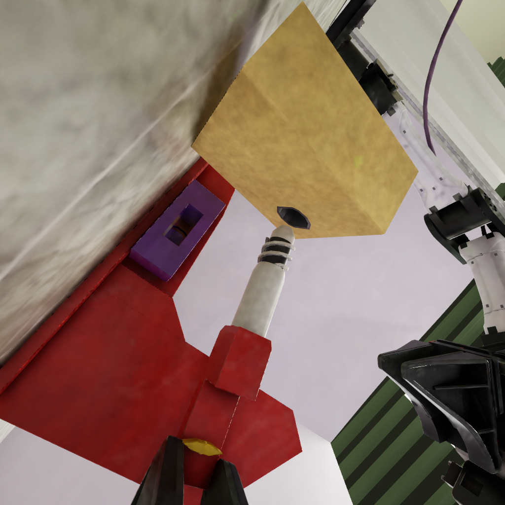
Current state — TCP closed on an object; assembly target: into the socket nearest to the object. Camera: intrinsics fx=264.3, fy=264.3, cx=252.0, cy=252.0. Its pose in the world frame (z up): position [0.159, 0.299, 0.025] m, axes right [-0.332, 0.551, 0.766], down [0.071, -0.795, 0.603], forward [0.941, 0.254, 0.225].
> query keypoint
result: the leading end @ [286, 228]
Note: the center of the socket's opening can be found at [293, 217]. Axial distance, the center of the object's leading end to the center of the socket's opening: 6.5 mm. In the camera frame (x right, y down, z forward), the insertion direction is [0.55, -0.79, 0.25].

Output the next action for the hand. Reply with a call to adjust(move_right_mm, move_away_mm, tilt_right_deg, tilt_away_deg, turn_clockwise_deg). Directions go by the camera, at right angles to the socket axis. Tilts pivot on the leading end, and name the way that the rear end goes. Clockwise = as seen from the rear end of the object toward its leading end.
adjust(0.0, -0.2, -12, 7, 0)
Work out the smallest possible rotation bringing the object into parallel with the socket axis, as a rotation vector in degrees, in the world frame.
[9, 0, 10]
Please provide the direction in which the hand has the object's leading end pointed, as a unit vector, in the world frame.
[0.17, 0.97, -0.16]
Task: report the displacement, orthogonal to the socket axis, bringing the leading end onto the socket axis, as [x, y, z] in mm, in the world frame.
[-0.2, 0.0, -0.1]
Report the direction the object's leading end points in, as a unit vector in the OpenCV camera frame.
[0.35, -0.86, 0.37]
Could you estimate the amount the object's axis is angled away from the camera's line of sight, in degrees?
61 deg
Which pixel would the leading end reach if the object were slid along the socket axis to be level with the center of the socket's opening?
[293, 218]
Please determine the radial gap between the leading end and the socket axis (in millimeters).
0.2 mm
